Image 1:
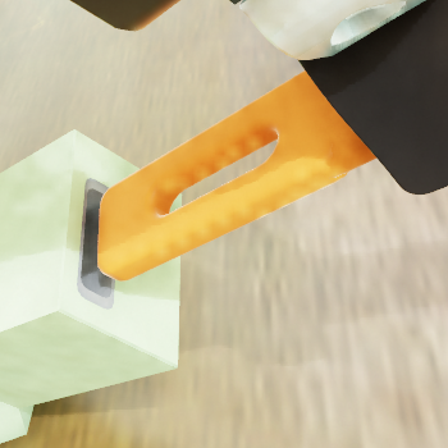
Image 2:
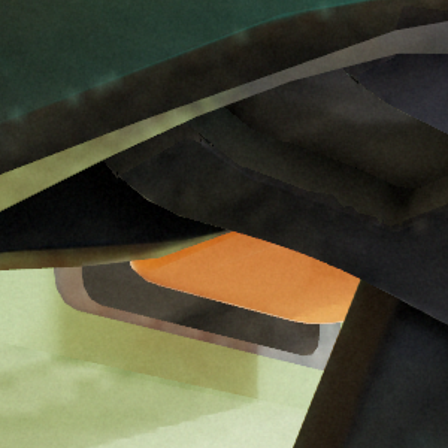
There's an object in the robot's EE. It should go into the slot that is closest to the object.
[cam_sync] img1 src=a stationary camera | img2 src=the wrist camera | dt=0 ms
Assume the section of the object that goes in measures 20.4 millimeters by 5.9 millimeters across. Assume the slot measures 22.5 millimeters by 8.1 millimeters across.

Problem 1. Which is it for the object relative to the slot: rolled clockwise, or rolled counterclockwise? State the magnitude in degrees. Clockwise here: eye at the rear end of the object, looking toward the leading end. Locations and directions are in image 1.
1.3 degrees clockwise
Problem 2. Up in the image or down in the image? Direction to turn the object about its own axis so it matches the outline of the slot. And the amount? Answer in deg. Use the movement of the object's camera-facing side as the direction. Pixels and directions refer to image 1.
1.3 degrees down
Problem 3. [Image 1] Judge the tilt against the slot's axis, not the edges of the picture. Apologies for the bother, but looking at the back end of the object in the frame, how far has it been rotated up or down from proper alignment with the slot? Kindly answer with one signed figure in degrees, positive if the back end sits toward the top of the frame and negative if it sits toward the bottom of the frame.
+4.1°
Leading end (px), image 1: (106, 239)
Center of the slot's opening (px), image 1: (99, 242)
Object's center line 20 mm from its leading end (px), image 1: (186, 195)
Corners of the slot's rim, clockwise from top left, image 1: (88, 185), (116, 201), (110, 300), (80, 285)
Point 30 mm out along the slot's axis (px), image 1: (229, 185)
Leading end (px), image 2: (222, 271)
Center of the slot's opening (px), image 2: (208, 280)
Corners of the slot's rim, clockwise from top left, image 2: (84, 193), (318, 264), (320, 360), (80, 300)
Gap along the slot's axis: 2 mm
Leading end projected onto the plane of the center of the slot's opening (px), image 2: (207, 277)
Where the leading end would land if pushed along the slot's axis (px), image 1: (100, 242)
